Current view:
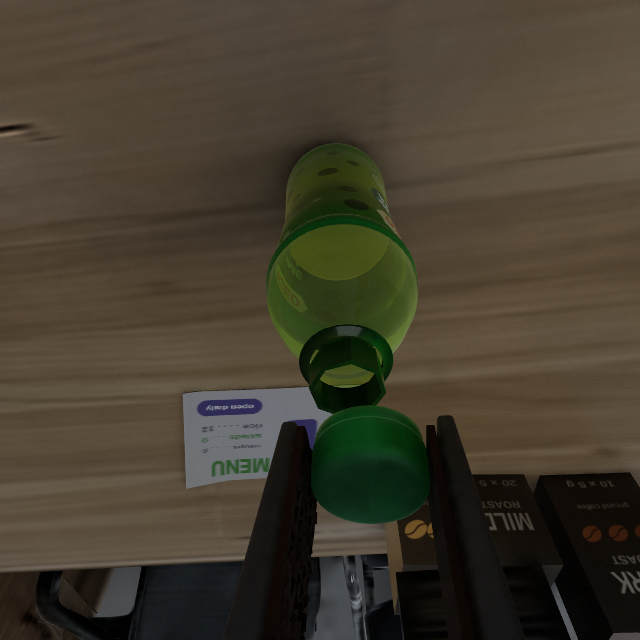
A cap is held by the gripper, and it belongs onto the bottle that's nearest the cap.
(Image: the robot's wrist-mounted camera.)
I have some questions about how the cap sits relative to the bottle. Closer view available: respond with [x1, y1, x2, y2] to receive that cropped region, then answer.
[240, 310, 460, 530]
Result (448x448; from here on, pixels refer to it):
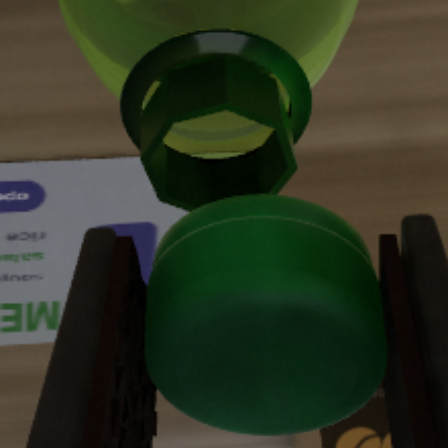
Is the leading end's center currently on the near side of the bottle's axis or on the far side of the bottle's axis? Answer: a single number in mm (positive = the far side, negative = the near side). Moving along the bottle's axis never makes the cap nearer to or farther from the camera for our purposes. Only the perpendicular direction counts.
-1.8
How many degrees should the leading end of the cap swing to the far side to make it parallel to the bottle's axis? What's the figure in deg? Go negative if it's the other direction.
-0.4
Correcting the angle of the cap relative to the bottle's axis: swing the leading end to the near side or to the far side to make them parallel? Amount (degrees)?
Near side, 0.4°
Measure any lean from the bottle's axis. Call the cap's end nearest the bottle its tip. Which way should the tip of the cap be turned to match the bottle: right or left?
Left
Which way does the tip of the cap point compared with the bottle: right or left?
Right
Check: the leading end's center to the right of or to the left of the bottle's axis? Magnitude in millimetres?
Right, 4.8 mm
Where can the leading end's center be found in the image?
[261, 272]
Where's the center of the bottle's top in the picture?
[219, 164]
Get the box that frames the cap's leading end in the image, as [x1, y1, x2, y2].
[152, 193, 372, 340]
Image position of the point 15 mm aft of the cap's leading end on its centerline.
[265, 371]
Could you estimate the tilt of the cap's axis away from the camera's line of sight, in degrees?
49.7°
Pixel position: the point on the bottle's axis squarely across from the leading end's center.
[226, 283]
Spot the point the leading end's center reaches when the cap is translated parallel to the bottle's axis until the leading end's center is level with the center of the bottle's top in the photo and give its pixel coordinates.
[249, 153]
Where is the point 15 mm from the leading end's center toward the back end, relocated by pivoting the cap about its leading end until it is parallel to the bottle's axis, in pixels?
[271, 371]
